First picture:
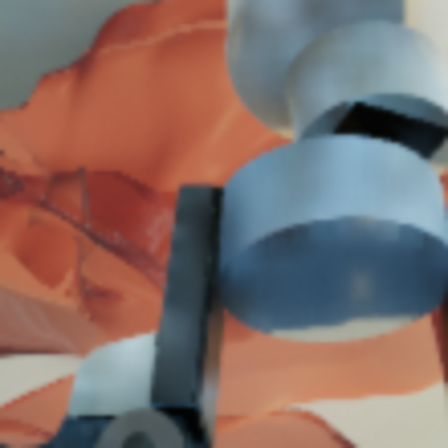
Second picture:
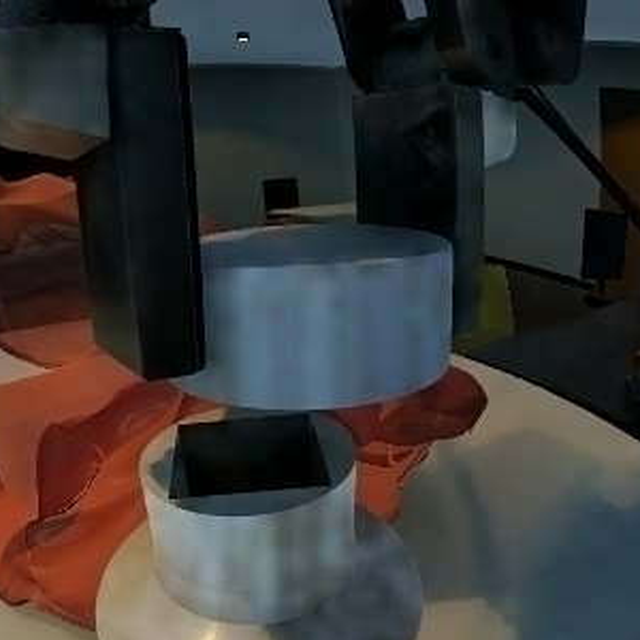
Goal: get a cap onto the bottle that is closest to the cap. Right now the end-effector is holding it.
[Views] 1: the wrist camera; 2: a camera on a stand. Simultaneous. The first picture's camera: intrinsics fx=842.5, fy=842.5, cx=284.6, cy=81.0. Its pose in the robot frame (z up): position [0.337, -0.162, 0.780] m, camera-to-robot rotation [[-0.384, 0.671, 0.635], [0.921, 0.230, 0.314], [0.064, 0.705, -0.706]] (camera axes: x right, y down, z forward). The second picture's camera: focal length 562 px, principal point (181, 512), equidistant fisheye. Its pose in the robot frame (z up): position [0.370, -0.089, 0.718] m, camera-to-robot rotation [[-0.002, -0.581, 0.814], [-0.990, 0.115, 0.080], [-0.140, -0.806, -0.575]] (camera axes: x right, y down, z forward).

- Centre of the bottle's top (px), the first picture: (378, 150)
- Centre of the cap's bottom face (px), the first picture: (329, 208)
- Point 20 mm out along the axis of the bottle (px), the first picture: (394, 240)
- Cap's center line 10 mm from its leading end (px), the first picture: (335, 257)
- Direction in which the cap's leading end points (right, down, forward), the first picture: [-0.06, -0.72, 0.69]
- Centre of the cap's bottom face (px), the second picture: (306, 350)
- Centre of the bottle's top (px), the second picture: (246, 451)
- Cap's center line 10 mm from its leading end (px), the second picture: (301, 280)
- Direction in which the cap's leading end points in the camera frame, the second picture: [0.14, 0.82, 0.56]
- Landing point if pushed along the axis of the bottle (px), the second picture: (309, 432)
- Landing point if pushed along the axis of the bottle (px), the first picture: (322, 152)

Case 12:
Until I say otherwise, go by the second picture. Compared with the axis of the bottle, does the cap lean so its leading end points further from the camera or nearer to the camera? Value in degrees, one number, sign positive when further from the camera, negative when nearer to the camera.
-1

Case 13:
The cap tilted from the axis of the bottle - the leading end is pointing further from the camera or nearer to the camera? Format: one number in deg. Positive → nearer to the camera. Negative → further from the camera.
+1

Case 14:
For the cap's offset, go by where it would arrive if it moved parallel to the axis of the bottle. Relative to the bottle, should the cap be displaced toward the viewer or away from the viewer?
Toward the viewer

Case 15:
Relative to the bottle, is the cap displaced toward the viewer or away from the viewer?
Away from the viewer

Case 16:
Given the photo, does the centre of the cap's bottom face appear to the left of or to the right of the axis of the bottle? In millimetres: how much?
9.3 mm right

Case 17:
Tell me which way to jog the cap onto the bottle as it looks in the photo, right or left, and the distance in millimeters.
Left, 9.3 millimeters

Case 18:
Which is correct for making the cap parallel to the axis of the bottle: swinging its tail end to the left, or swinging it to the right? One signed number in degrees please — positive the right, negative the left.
0

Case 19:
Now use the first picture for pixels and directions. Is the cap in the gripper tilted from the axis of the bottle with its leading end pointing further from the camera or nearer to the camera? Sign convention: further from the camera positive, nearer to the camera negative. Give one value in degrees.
-1

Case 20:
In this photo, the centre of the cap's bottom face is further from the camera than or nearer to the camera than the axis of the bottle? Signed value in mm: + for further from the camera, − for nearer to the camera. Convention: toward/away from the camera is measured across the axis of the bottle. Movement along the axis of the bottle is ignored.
-2.1

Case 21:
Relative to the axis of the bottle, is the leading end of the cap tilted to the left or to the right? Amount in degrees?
1° right
